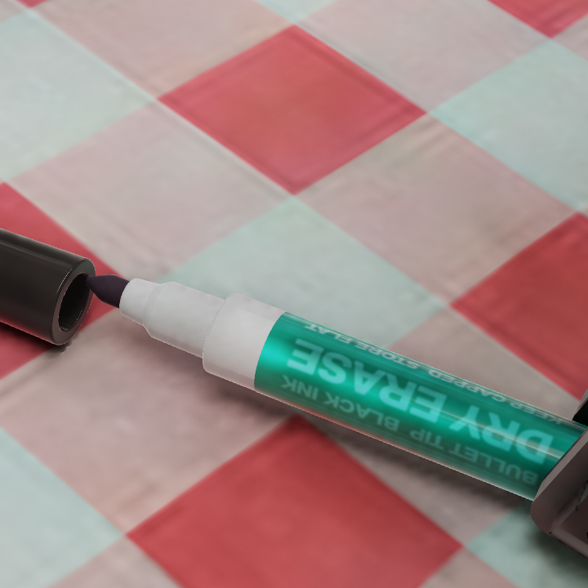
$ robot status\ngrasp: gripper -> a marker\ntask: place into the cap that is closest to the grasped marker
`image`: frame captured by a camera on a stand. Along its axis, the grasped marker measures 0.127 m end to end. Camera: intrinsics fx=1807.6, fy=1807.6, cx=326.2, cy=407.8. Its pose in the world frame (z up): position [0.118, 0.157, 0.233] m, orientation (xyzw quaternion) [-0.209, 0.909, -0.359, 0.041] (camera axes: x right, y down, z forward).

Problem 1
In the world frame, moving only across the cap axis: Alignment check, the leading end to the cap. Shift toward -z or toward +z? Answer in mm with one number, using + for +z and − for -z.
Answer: -5
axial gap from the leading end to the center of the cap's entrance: 2 mm
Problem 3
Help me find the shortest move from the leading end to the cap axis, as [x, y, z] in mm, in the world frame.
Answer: [0.0, 1.5, -5.1]
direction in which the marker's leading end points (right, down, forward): [-0.91, -0.36, 0.21]
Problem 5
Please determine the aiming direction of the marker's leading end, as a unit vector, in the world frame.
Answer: [1.00, 0.01, 0.02]
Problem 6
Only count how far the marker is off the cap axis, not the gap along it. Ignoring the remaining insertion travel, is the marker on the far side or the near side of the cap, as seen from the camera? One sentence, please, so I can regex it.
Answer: It is on the near side.
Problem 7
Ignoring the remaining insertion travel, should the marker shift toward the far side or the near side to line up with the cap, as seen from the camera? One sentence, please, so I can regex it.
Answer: It should shift toward the far side.
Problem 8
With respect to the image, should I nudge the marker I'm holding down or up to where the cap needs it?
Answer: down
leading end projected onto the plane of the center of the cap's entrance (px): (77, 276)
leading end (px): (87, 280)
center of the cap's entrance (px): (74, 302)
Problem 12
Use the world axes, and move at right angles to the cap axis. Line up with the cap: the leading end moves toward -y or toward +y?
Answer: +y
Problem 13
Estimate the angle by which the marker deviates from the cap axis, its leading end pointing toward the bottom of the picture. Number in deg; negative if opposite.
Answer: 0
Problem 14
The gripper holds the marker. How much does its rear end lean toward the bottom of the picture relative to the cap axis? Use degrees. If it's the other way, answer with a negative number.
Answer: 0
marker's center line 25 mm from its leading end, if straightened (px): (213, 328)
